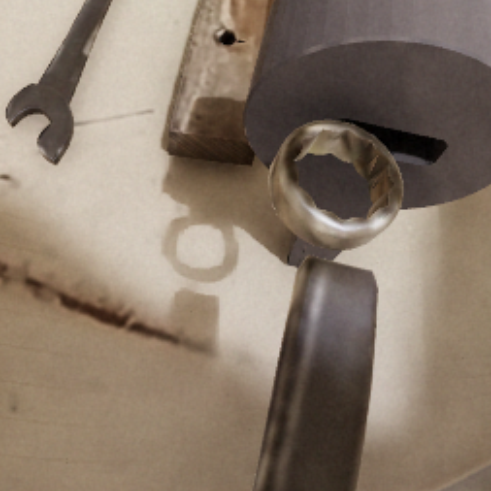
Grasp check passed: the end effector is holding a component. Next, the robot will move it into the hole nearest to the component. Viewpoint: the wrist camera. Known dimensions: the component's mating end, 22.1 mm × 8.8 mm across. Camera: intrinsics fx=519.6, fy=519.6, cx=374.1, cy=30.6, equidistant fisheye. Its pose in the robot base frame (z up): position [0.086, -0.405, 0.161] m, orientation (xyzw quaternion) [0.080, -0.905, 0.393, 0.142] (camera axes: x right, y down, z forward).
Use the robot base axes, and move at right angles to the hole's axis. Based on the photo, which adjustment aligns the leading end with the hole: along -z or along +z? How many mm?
7.9 mm -z

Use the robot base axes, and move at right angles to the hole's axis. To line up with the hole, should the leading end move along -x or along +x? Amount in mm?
10.7 mm -x

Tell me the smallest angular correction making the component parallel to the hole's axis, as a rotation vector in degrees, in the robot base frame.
[1, 0, 5]

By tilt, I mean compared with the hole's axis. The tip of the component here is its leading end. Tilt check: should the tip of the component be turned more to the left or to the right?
left

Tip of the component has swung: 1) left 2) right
2

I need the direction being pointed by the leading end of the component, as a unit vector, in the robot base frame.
[-0.08, -1.00, 0.03]

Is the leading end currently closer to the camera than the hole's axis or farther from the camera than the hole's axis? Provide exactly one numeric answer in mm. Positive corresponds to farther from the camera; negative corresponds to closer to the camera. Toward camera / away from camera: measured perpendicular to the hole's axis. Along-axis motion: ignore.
-10.6

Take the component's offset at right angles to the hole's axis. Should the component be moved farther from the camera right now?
Yes

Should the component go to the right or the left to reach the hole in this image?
The right

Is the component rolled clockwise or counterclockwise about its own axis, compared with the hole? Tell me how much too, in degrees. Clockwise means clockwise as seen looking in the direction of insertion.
5° clockwise

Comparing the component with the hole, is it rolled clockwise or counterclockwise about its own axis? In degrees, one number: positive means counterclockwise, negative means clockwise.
-5

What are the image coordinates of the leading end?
(345, 132)

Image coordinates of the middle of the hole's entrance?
(387, 143)

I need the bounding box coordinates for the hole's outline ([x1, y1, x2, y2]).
[324, 116, 451, 167]

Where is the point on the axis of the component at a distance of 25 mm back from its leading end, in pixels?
(321, 260)

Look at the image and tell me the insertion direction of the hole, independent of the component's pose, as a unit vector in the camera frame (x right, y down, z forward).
[0.03, -0.68, 0.73]

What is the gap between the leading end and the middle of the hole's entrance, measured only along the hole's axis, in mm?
5.3

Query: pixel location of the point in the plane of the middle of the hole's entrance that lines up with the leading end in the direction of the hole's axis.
(347, 109)
